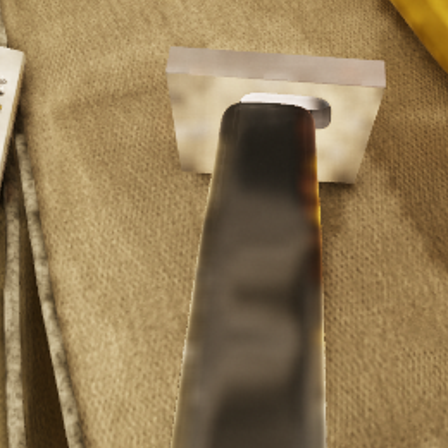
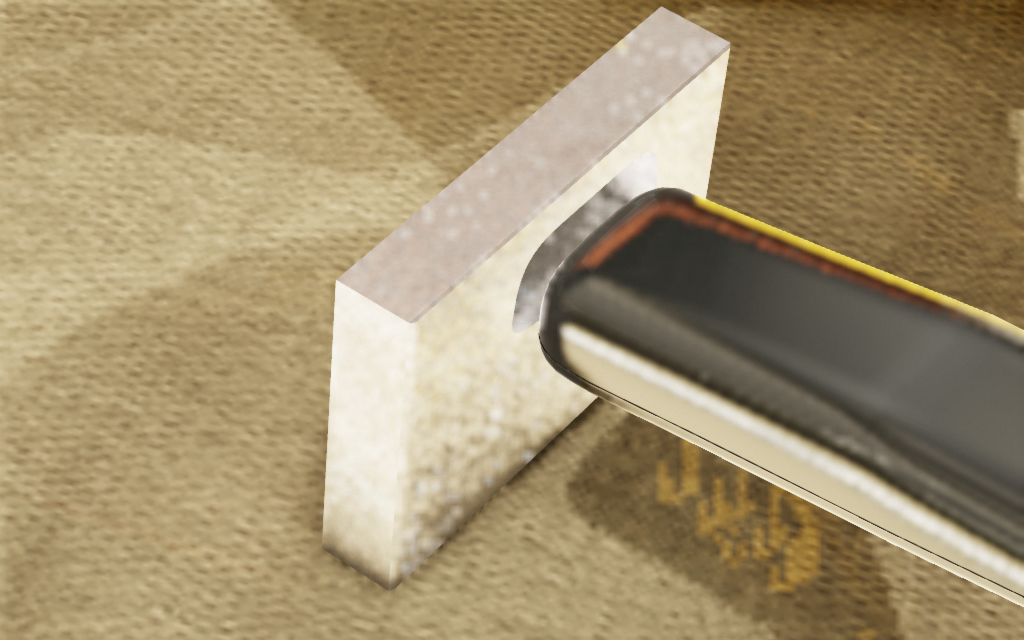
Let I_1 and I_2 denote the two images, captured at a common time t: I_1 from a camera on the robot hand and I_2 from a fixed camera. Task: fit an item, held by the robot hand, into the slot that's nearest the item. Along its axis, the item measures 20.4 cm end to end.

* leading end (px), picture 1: (268, 115)
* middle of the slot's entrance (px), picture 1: (284, 112)
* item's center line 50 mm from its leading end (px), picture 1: (263, 199)
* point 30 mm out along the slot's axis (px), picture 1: (281, 164)
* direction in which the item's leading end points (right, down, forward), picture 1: [0.05, -0.85, 0.52]
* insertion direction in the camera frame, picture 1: [0.06, -0.91, 0.42]
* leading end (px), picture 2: (590, 263)
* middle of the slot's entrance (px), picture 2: (587, 240)
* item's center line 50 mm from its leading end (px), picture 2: (832, 373)
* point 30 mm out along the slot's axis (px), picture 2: (726, 318)
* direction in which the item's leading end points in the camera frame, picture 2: [-0.81, -0.38, 0.45]
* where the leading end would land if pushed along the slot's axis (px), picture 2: (566, 249)
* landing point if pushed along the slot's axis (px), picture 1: (269, 106)
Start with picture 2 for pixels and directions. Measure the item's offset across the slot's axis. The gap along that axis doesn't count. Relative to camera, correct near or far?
Far
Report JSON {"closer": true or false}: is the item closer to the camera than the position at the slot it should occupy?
{"closer": true}
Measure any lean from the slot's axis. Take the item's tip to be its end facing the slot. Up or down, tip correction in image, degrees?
Up 5°
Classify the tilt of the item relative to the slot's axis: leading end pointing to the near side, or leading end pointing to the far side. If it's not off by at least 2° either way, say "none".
far side
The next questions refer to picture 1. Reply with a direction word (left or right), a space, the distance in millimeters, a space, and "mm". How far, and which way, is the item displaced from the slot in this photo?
left 7.1 mm
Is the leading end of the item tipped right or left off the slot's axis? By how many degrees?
0°
